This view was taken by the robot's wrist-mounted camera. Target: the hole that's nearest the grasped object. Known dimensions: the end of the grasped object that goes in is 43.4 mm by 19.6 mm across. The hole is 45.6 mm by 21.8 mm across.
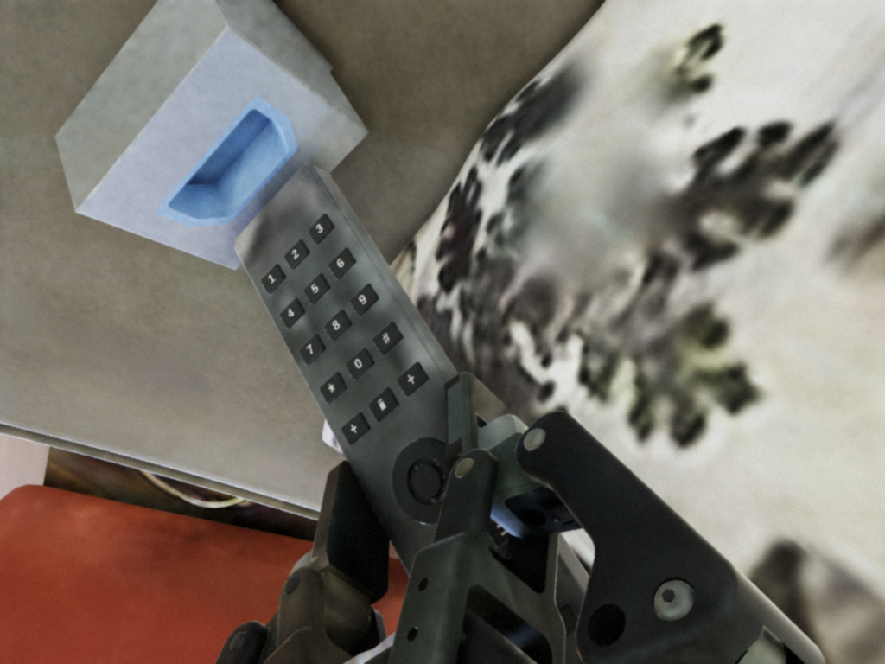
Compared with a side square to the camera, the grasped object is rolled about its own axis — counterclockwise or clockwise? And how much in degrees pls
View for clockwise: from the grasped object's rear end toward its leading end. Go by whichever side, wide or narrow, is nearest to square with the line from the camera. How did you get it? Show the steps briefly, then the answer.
Across its leading end, its midline runs from (251, 249) to (324, 169)
Square to the camera, that would run from (235, 239) to (337, 182)
So it's rolled about 27° counterclockwise
=> counterclockwise, 27°

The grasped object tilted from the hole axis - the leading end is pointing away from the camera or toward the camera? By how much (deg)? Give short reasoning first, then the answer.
Leading end at (287, 210)
50 mm back along its center line: (350, 315)
If it were straight, that would be at (338, 313)
The difference has a component of 8.5 px away from the camera
At about 1.68 px/mm, that's 8.5 / 1.68 = 5.1 mm
Its rear end leans asin(5.1 / 50) = 6° that way, so its leading end points toward the camera
=> toward, 6°

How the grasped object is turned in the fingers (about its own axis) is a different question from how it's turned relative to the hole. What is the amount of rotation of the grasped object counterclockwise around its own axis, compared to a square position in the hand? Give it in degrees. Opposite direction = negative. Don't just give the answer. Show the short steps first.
Across its leading end, its midline runs from (251, 249) to (324, 169)
Square in the fingers, that would run from (250, 249) to (325, 170)
So it's rolled about 1° counterclockwise
=> 1

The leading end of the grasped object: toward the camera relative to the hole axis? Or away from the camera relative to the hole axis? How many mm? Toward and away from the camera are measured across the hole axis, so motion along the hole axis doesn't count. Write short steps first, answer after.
Leading end at (287, 210), hole at (234, 172)
Gap along the axis ≈ 6.0 mm
Pushed straight in, it lands at (281, 199)
Its miss has a component of 43.6 px away from the camera
Scale that way ≈ 2.17 px/mm
Offset = 43.6 / 2.17 = 20.1 mm
=> away, 20.1 mm

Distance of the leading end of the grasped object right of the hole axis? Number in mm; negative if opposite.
10.5

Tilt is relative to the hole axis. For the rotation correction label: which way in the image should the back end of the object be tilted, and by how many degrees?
Left, 4°

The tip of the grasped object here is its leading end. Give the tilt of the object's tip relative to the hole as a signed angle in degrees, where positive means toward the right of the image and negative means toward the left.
-4°
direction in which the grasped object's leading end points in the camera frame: [-0.52, -0.77, 0.36]
